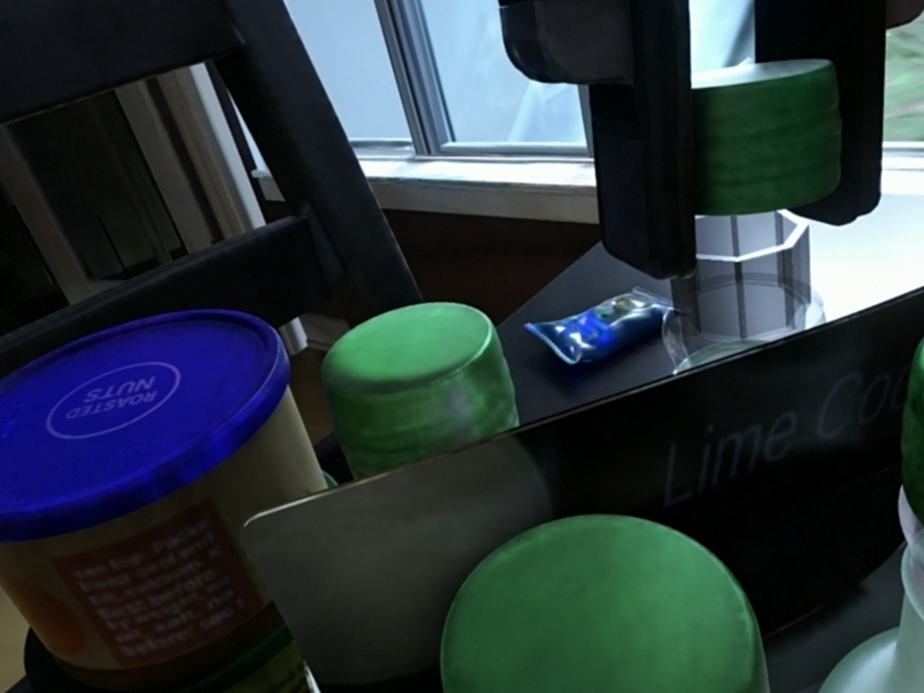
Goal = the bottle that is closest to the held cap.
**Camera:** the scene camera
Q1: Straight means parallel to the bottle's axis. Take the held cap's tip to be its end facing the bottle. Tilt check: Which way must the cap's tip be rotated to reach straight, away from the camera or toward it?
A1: The tip must be rotated 7° away from the camera.
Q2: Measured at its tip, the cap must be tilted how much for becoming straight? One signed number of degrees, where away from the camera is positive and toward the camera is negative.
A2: +7°
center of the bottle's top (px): [735, 231]
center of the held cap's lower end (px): [747, 194]
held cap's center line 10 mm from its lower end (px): [743, 126]
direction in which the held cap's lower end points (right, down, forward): [0.17, 0.92, 0.36]
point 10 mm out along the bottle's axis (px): [730, 168]
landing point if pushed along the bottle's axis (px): [749, 228]
